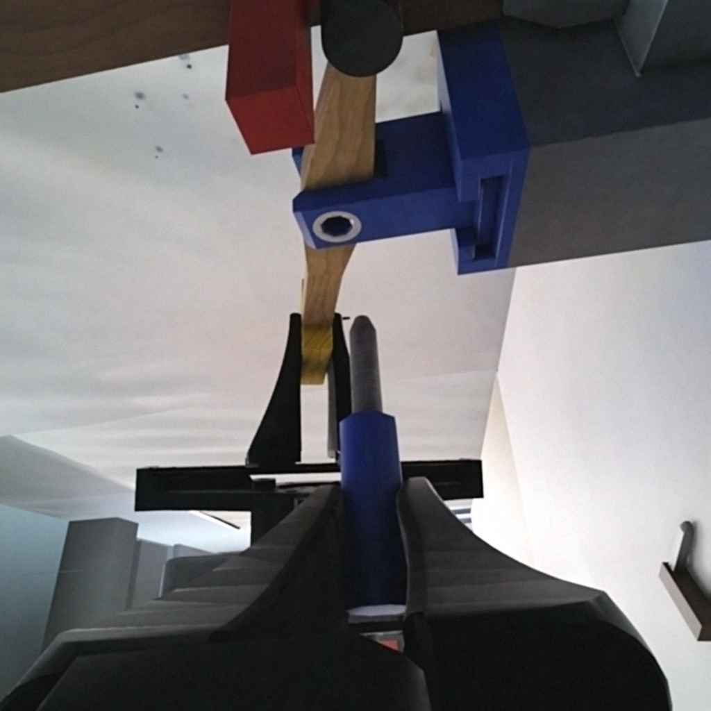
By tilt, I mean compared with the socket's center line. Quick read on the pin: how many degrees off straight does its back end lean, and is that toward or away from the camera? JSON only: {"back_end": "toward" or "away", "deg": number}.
{"back_end": "toward", "deg": 11}

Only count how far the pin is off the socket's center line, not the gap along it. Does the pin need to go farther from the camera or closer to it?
Closer to the camera, by 3.7 mm.

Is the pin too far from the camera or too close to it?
Too far from the camera, by 3.7 mm.

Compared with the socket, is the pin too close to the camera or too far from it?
Too far

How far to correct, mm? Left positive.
5.3 mm

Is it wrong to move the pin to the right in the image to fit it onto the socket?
Yes

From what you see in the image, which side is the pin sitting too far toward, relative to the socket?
The right
